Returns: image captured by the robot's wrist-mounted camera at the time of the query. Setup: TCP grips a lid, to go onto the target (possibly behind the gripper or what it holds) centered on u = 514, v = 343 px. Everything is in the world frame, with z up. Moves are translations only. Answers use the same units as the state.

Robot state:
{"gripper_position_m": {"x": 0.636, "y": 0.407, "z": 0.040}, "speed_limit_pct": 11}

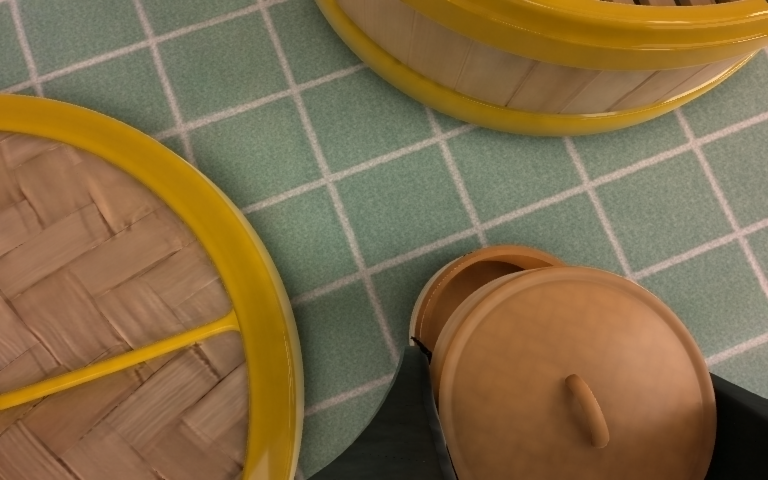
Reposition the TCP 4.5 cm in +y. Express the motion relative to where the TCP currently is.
{"x": 0.000, "y": 0.045, "z": 0.000}
